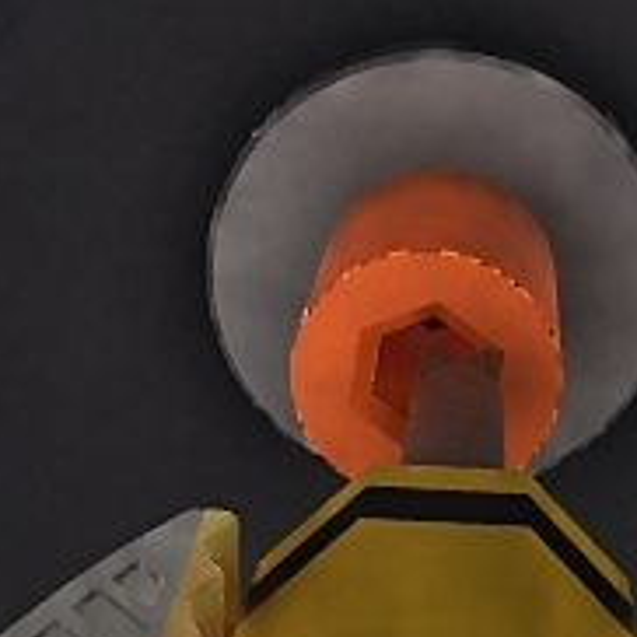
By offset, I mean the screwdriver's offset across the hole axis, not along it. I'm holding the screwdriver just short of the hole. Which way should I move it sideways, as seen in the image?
Left.
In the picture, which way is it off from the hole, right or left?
right
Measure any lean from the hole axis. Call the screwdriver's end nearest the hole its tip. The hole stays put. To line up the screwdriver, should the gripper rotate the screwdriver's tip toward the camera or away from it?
Rotate the tip 6° toward the camera.
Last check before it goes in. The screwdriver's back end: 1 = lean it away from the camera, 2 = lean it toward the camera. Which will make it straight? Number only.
1
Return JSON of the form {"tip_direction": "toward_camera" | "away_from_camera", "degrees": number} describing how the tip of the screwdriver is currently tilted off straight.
{"tip_direction": "away_from_camera", "degrees": 6}
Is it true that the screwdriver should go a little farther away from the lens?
Yes
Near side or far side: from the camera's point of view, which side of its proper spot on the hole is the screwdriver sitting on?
Near side
